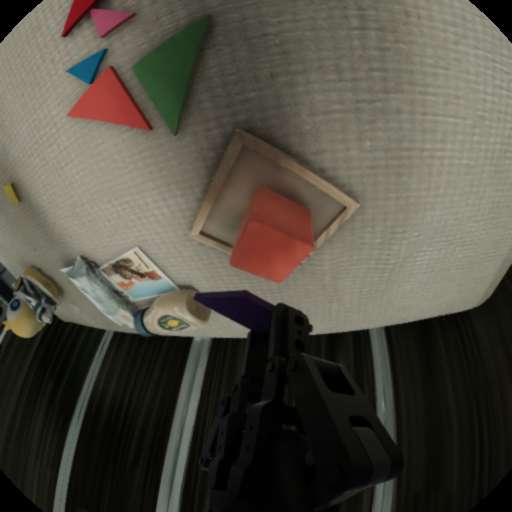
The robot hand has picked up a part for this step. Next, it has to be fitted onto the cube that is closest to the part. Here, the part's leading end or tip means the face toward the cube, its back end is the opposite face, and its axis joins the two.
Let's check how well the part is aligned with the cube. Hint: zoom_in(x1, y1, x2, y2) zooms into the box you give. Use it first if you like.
zoom_in(190, 160, 370, 340)
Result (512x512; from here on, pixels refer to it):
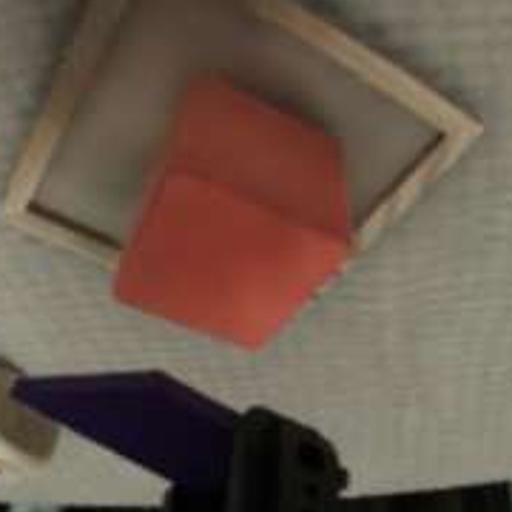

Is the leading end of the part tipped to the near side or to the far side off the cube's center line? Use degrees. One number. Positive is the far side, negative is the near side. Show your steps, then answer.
If it were straight, the part would be seen about 60° from end-on
It's seen about 50° from end-on
Its back end leans 60 - 50 = 10° to the near side, so its leading end points to the far side
So: 10

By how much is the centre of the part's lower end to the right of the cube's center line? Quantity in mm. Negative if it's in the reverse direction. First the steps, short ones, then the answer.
Leading end at (182, 427), cube at (222, 277)
Gap along the axis ≈ 47.3 mm
Pushed straight on, it lands at (201, 277)
Its miss has a component of 21.3 px left
Scale that way ≈ 3.69 px/mm
Offset = 21.3 / 3.69 = 5.8 mm
So: -5.8

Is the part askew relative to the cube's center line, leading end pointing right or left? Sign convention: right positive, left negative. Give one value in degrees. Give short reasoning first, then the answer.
Leading end at (182, 427)
10 mm back along its center line: (173, 461)
If it were straight, that would be at (177, 466)
The difference has a component of 4.9 px left
At about 4.62 px/mm, that's 4.9 / 4.62 = 1.1 mm
Its back end leans asin(1.1 / 10) = 6° that way, so its leading end points right
So: 6

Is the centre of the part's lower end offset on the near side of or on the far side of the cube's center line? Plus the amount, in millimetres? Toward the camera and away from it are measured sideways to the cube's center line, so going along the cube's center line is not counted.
0.9 mm to the far side
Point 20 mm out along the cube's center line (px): (217, 334)
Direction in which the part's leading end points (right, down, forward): [0.20, -0.56, 0.80]
